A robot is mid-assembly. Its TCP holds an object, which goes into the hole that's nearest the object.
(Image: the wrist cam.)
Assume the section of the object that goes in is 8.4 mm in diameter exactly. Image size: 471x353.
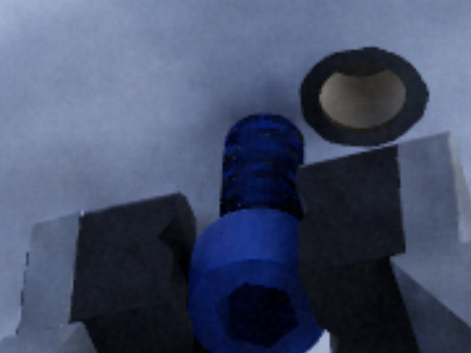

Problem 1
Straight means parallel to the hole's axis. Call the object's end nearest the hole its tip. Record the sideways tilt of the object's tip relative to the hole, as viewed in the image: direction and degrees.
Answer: Right, 2°
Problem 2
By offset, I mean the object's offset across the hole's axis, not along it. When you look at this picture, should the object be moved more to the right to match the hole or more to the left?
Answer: right
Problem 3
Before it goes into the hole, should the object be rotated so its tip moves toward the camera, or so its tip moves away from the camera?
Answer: It should be rotated so its tip moves toward the camera.
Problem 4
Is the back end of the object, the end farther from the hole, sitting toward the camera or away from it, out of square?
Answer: Toward the camera
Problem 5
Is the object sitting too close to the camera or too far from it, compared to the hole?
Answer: Too far
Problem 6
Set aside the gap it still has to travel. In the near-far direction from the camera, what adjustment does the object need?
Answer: Move it nearer the camera.
